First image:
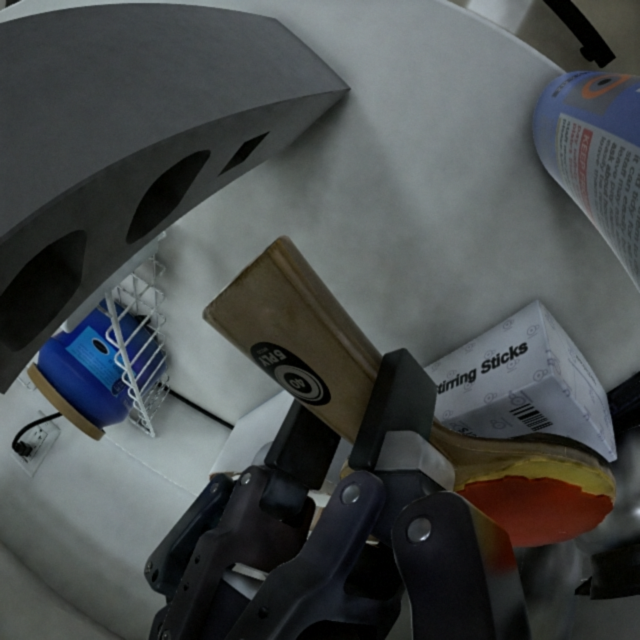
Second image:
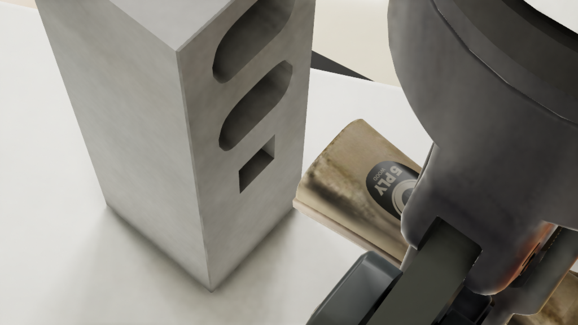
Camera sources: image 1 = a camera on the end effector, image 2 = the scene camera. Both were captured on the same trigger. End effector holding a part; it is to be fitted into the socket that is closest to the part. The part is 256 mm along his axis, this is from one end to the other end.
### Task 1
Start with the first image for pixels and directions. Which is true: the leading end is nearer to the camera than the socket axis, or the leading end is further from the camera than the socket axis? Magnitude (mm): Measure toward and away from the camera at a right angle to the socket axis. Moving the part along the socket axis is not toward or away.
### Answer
0.5 mm further

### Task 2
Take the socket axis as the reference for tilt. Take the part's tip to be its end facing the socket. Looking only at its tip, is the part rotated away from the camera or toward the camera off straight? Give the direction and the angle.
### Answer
Away from the camera, 2°

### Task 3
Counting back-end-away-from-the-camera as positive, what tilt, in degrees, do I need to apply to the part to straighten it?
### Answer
2 degrees

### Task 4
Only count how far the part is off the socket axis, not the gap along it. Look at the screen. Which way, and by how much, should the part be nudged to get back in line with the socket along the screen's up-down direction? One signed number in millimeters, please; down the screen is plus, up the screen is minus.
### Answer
-0.6 mm

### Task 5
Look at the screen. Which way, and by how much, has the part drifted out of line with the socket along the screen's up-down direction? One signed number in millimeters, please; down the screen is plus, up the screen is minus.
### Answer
+0.6 mm
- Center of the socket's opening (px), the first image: [165, 198]
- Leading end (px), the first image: [237, 273]
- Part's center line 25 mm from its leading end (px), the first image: [298, 338]
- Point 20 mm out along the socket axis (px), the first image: [216, 249]
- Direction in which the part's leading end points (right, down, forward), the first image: [-0.64, -0.71, -0.31]
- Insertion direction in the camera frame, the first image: [-0.66, -0.67, -0.35]
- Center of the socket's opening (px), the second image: [256, 105]
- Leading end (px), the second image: [326, 162]
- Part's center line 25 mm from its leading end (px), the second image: [393, 210]
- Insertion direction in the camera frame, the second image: [-0.76, -0.59, 0.27]
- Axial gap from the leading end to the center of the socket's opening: 28.7 mm
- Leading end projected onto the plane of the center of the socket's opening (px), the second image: [254, 107]
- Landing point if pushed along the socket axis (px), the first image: [164, 200]

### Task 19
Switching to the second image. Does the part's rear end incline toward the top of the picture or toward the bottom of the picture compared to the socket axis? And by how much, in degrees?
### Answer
1 deg up

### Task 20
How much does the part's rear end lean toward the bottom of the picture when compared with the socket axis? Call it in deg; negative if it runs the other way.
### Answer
-1

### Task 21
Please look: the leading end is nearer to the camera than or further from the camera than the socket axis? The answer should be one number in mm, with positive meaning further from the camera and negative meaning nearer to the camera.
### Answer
-0.5

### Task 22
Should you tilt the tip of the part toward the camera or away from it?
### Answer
toward
